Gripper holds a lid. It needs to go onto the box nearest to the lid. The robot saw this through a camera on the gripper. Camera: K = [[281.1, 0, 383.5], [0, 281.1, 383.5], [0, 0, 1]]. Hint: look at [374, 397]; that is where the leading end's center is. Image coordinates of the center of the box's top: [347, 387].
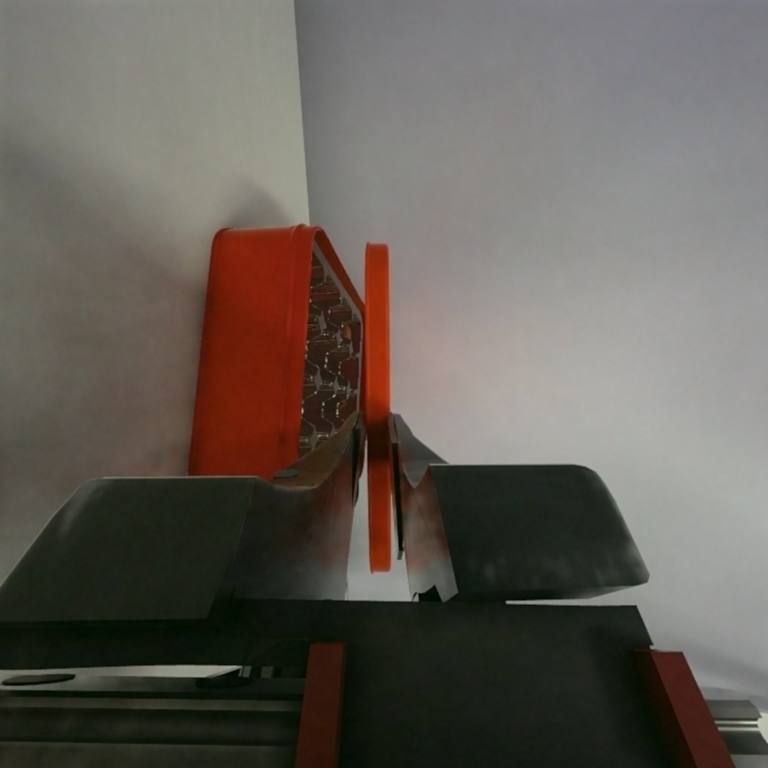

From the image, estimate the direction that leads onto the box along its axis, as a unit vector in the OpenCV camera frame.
[-0.99, -0.03, 0.14]
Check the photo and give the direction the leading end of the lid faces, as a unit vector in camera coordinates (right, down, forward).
[-1.00, 0.01, 0.01]
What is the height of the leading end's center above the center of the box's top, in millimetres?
23.7 mm
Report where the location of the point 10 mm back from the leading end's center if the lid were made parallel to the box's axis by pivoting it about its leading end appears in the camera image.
[386, 397]
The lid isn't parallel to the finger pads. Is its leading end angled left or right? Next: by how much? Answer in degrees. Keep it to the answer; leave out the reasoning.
Left, 89.9°
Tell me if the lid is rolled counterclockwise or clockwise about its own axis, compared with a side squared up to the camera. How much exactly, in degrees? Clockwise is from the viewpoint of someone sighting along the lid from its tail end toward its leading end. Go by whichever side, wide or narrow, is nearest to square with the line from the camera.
Counterclockwise, 7.2°
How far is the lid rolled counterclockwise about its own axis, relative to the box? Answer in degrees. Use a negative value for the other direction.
10.0
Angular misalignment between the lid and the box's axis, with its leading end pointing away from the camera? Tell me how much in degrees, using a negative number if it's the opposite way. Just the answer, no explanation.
-7.2
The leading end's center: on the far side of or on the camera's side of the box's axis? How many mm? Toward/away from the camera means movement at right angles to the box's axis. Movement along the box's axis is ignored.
Hard to tell from this view: somewhere between 7.0 mm to the camera's side and 7.0 mm to the far side. A closer look or another angle would help.
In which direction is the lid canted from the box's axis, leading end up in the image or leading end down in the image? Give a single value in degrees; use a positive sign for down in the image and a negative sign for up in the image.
2.4
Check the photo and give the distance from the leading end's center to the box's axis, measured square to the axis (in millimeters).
7.6 mm
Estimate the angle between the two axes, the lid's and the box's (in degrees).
7.6°
